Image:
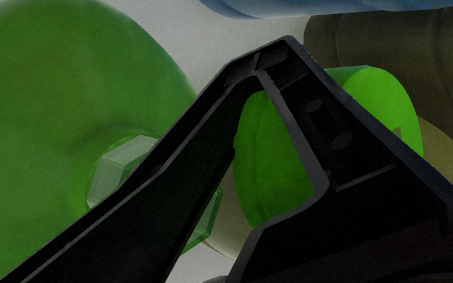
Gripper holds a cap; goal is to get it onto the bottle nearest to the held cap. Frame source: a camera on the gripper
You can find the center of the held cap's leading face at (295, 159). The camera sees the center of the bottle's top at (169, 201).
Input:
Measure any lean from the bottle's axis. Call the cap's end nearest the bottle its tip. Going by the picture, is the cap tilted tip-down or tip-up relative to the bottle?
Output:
tip-down
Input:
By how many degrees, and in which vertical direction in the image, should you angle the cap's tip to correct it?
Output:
12° up
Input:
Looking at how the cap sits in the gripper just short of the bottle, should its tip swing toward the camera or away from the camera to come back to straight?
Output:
Its tip should swing 13° away from the camera.
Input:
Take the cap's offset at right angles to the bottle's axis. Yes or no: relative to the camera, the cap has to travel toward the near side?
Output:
Yes
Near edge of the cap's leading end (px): (234, 131)
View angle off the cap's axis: 51°
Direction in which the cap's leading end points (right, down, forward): [-0.80, 0.06, 0.60]
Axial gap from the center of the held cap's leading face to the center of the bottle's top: 34.4 mm
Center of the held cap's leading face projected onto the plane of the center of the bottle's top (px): (205, 139)
